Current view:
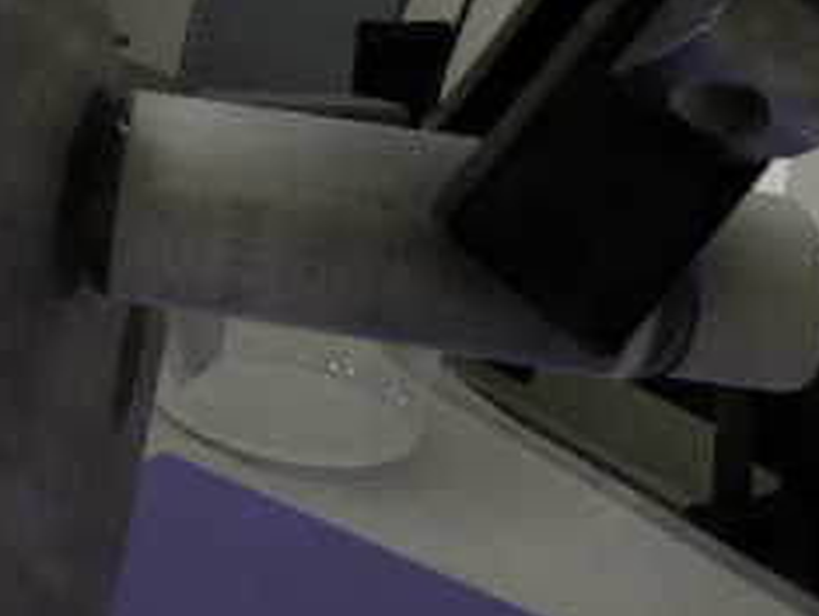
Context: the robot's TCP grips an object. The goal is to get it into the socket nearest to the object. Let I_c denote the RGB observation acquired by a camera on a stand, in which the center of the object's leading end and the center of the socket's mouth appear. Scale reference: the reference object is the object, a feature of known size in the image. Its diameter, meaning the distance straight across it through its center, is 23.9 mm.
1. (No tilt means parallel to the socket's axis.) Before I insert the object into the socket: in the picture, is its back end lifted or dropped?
Lifted

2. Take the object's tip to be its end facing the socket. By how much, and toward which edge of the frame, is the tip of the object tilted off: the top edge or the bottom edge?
2° toward the bottom edge

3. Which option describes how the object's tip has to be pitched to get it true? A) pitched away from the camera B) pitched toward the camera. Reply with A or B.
A

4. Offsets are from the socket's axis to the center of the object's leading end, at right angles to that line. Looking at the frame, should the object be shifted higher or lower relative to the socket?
Lower

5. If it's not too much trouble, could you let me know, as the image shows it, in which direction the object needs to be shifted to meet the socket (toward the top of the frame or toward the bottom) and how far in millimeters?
Toward the bottom of the frame, 0.6 mm
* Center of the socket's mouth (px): (84, 190)
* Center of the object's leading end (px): (100, 188)
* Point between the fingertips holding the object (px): (480, 261)
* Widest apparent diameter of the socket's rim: 219 px
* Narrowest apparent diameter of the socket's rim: 43 px
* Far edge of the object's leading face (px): (108, 190)
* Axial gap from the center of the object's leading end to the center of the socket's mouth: 1.8 mm
